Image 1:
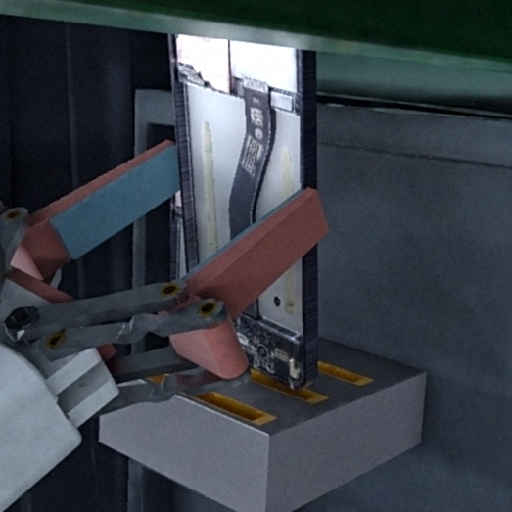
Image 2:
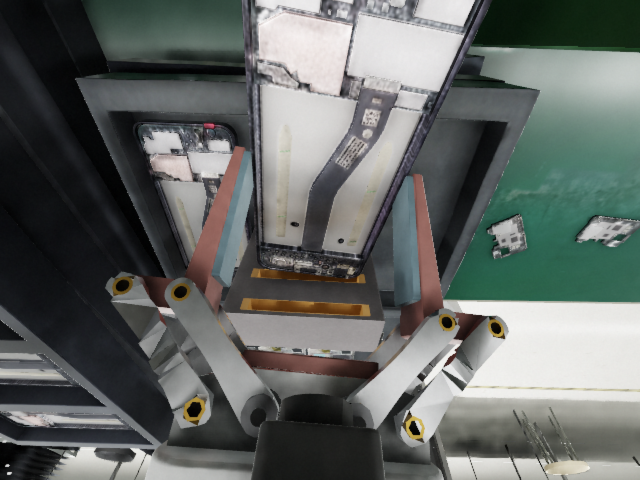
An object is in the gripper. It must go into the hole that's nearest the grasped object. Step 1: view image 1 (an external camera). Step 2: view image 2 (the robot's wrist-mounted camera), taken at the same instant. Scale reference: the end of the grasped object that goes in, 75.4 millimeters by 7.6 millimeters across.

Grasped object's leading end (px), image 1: (251, 362)
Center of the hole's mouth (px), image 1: (251, 374)
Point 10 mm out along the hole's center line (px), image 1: (252, 353)
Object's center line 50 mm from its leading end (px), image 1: (247, 262)
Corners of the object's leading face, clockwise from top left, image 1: (196, 341), (209, 335), (311, 385), (298, 393)
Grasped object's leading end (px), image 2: (308, 270)
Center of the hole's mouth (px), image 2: (308, 275)
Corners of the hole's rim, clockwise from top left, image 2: (259, 269), (358, 274), (359, 282), (257, 277)
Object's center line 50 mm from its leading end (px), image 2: (318, 224)
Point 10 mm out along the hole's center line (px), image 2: (308, 266)
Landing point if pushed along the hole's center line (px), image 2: (308, 275)
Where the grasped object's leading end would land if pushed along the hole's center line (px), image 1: (251, 374)
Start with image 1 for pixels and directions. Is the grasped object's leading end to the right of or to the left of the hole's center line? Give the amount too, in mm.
0.0 mm
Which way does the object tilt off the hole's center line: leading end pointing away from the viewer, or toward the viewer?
Away
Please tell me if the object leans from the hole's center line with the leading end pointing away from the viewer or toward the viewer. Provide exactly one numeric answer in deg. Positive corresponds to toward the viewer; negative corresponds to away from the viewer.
-12
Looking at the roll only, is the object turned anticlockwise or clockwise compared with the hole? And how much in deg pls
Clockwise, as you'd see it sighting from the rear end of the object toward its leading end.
0°
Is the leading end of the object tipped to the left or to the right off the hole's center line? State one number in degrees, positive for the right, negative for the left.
4
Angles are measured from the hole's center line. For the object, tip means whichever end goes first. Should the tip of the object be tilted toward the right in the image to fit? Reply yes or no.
no
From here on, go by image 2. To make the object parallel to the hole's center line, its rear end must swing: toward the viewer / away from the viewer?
Away
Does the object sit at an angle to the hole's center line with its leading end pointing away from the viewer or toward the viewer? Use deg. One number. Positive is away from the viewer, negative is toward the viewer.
12
